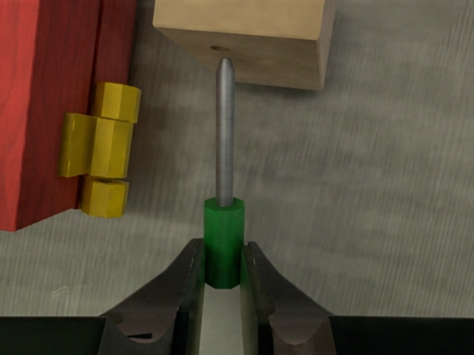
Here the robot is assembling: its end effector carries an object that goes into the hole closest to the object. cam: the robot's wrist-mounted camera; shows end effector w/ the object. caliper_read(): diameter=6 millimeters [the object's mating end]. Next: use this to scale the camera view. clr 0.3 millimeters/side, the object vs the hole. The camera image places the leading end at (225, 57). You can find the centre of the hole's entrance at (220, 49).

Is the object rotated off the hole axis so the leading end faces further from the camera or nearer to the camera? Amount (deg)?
Nearer, 13°
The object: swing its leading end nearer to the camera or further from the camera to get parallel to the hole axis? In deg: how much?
Further, 13°
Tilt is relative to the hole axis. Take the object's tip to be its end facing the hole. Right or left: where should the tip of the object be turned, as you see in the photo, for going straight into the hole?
right
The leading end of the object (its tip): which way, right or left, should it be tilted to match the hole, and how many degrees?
Right, 8°
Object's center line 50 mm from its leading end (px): (224, 208)
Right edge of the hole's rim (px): (231, 50)
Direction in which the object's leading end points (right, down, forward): [0.02, -0.95, -0.31]
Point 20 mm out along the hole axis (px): (211, 113)
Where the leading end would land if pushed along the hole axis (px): (226, 49)
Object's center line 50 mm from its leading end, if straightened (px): (204, 216)
